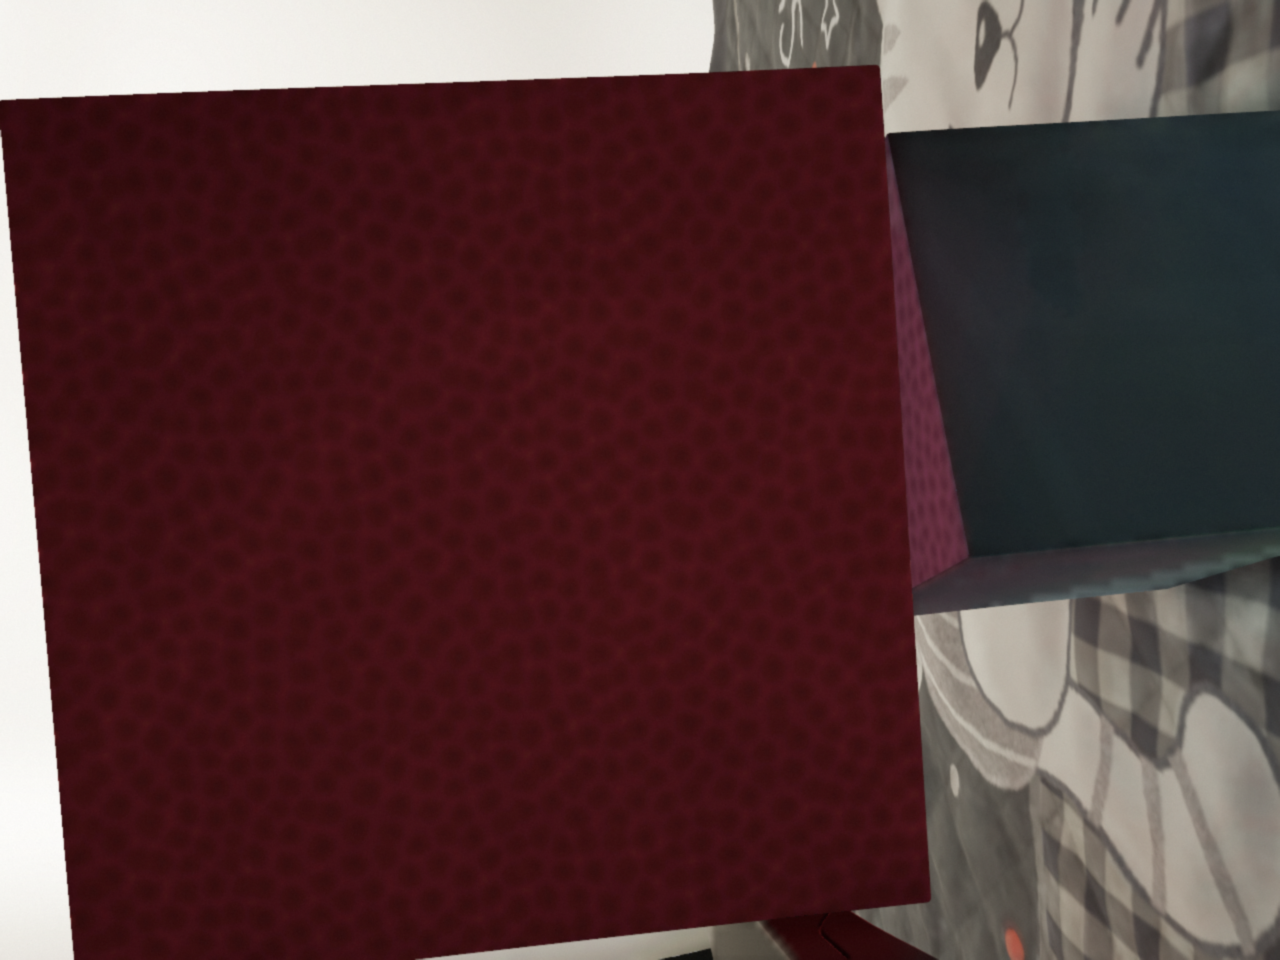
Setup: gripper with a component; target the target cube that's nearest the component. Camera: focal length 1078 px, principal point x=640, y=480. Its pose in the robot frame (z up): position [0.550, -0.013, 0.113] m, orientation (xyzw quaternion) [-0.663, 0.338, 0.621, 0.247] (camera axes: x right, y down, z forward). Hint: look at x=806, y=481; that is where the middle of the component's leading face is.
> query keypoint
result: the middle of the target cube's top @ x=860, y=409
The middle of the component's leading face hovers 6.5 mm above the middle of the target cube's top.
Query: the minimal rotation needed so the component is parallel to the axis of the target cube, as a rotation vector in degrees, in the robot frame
[2, 0, 0]

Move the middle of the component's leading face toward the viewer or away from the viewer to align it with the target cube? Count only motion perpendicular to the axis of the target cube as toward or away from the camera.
toward

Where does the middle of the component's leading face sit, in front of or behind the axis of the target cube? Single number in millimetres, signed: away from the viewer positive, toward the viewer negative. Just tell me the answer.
+12

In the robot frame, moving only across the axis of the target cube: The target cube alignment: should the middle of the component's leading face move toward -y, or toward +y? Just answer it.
-y

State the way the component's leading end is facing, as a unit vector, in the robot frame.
[0.00, -0.03, -1.00]

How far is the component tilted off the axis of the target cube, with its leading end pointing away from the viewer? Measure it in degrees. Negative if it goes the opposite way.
-1.2

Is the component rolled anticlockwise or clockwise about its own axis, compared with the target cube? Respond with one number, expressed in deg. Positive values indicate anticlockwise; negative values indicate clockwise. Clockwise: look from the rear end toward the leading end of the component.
-15.9

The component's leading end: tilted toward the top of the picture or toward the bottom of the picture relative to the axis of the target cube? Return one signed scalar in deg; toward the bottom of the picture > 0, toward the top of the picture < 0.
+1.2

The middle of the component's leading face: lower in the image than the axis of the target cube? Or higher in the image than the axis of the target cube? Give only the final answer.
lower

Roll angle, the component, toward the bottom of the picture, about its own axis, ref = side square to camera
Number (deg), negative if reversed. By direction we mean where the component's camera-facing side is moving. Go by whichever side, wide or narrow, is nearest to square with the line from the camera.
+1.9

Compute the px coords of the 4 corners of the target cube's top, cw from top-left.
x=885, y=130, x=970, y=561, x=841, y=625, x=790, y=312

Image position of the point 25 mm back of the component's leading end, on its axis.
x=656, y=492

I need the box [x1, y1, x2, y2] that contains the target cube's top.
[790, 130, 970, 625]

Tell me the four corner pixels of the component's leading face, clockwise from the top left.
x=882, y=62, x=936, y=907, x=764, y=713, x=733, y=240

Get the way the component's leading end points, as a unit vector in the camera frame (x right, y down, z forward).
[0.99, -0.07, 0.09]

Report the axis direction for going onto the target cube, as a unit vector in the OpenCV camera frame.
[0.99, -0.09, 0.11]

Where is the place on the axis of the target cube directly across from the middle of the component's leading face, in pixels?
x=820, y=413
